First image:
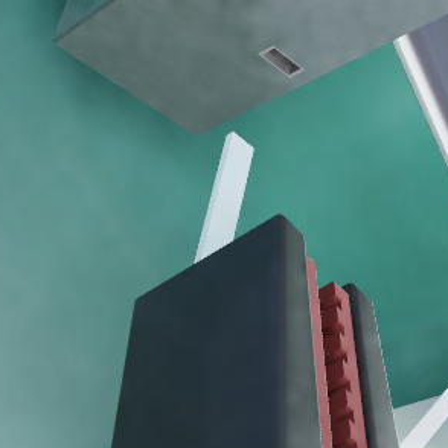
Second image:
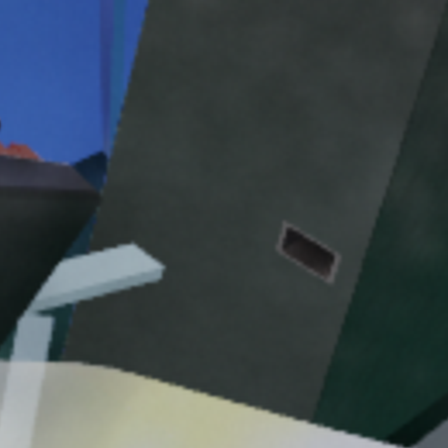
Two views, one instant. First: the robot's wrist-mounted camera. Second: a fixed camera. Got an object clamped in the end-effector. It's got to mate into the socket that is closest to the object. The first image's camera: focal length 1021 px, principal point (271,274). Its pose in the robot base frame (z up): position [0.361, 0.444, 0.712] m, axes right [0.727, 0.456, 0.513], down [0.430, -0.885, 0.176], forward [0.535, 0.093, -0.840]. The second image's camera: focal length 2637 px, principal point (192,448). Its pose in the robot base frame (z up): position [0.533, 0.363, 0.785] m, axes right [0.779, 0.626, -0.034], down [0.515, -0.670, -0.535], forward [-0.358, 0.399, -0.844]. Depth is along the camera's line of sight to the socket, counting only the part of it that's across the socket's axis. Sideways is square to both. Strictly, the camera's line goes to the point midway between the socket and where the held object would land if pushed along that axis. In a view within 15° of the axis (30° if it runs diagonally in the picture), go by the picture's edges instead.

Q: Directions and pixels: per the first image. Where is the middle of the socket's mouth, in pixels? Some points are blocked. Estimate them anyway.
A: (281,61)
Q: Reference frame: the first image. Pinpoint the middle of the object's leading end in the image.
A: (240,142)
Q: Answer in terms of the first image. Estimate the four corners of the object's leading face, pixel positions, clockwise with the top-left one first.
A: (226,135), (232,131), (254,148), (247,152)
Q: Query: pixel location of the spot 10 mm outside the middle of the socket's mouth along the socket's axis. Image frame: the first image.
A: (268,112)
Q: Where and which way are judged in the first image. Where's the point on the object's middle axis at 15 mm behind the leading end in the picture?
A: (221,219)
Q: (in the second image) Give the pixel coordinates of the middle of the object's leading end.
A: (146,261)
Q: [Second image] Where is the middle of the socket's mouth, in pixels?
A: (308,252)
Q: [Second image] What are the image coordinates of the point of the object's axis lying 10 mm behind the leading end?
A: (79,278)
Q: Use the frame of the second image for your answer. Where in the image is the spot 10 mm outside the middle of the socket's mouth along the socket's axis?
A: (251,287)
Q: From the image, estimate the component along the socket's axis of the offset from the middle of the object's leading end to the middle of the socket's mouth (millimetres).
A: 21 mm
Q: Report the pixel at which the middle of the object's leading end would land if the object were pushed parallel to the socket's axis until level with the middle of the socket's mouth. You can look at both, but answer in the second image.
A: (269,189)
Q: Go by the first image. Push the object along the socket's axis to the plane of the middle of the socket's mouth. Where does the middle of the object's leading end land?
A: (270,30)
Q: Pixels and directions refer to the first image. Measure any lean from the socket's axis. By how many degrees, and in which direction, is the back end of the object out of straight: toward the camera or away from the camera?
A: 11°, toward the camera
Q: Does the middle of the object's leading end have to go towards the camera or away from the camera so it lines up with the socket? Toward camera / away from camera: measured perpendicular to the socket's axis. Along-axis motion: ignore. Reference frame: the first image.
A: Away
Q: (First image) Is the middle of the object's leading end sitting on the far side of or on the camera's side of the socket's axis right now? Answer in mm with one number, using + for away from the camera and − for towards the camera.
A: -7
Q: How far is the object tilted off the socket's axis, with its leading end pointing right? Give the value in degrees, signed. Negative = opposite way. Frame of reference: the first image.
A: -1
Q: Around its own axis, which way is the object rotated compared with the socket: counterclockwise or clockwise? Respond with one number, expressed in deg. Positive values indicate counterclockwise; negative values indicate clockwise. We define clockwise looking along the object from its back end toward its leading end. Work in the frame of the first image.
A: -1
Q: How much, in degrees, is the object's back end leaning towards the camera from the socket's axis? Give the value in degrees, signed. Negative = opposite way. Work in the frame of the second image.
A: 6
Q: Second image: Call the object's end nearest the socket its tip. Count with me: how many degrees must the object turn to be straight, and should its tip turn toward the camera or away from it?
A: 6 degrees, toward the camera.
